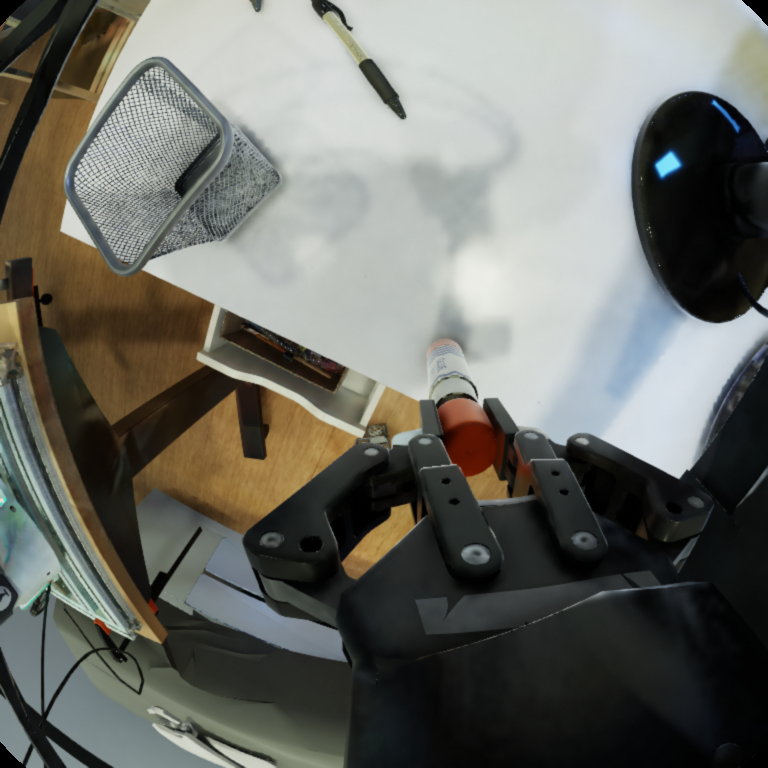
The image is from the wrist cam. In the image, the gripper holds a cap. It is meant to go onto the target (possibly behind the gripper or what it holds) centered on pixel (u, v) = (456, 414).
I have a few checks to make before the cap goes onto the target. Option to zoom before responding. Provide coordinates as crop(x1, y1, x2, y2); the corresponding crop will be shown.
crop(410, 370, 520, 480)
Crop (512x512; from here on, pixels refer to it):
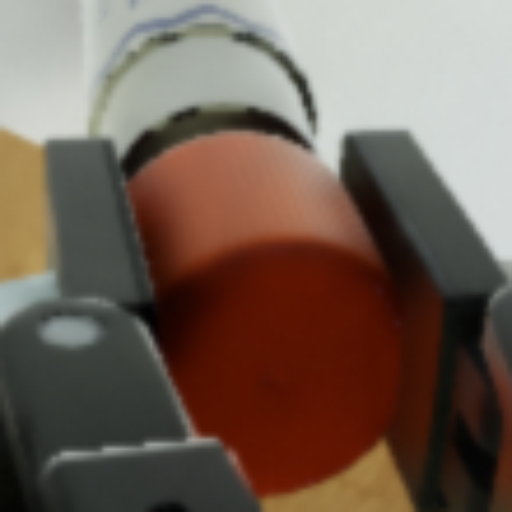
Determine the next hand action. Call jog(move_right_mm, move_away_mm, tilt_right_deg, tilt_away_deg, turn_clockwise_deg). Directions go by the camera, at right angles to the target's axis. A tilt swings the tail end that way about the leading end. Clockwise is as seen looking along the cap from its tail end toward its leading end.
jog(0.0, -1.5, -4, 0, 0)
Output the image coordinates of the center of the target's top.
(218, 206)
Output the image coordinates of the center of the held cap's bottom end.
(228, 255)
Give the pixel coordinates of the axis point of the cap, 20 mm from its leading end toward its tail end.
(265, 354)
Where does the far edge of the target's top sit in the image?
(237, 303)
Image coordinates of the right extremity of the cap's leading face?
(357, 223)
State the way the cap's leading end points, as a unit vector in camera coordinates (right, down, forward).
[0.02, -0.34, 0.94]
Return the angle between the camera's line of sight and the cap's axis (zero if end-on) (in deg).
28.6 deg
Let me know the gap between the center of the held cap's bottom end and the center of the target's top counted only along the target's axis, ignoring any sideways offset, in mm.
8.2 mm
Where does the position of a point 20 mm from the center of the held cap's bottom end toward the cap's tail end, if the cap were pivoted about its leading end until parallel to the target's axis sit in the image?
(248, 358)
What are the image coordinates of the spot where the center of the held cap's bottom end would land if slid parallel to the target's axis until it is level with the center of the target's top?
(221, 219)
